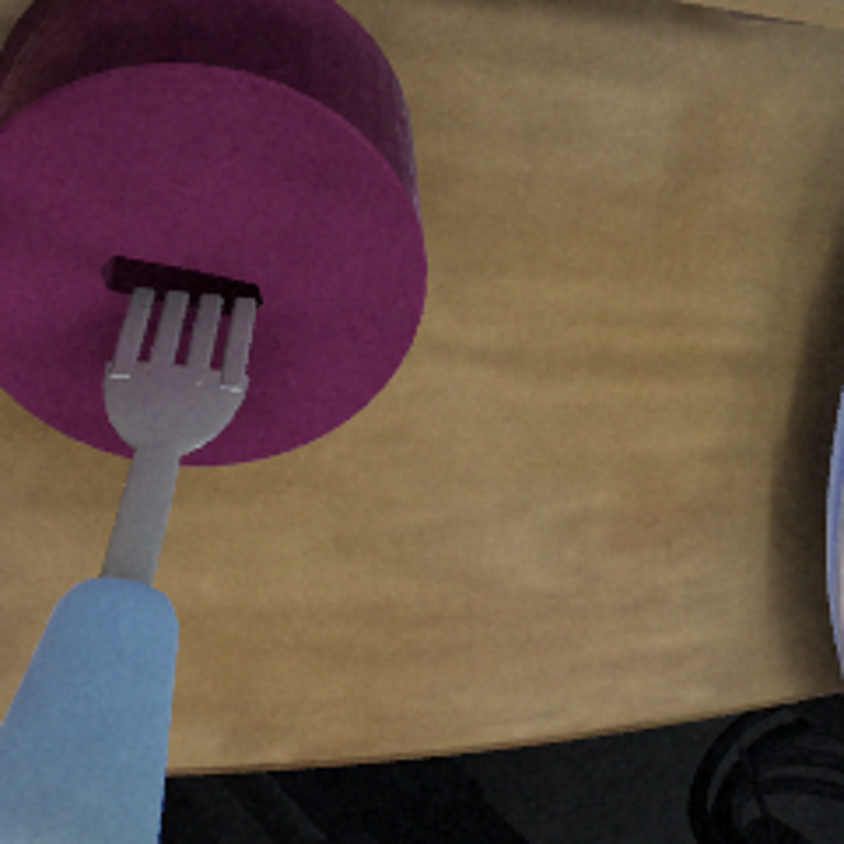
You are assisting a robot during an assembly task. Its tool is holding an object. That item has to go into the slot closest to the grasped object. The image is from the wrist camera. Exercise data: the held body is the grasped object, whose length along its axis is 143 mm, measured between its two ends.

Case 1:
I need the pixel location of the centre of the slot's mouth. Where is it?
[181, 286]

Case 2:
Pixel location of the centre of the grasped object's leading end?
[195, 295]

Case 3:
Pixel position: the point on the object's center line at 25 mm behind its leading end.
[168, 414]

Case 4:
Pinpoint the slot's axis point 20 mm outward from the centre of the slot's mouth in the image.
[167, 373]

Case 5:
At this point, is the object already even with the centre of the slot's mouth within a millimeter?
Yes

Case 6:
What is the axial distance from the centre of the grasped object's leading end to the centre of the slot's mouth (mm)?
0.8

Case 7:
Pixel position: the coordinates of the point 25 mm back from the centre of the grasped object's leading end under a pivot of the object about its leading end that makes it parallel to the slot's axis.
[177, 407]

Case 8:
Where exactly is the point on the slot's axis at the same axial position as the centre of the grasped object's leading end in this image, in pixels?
[181, 289]

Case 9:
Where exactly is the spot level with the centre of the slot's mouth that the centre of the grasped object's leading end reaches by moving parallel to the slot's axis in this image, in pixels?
[195, 291]

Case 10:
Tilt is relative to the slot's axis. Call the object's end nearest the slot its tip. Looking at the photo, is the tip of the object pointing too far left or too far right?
It's pointing too far right.

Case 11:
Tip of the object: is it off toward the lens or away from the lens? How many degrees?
Toward the lens, 3°

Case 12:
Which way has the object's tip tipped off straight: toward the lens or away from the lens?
Toward the lens, by 3°.

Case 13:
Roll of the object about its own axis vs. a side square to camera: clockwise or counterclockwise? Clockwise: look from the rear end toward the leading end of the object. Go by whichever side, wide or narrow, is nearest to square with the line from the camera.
Counterclockwise
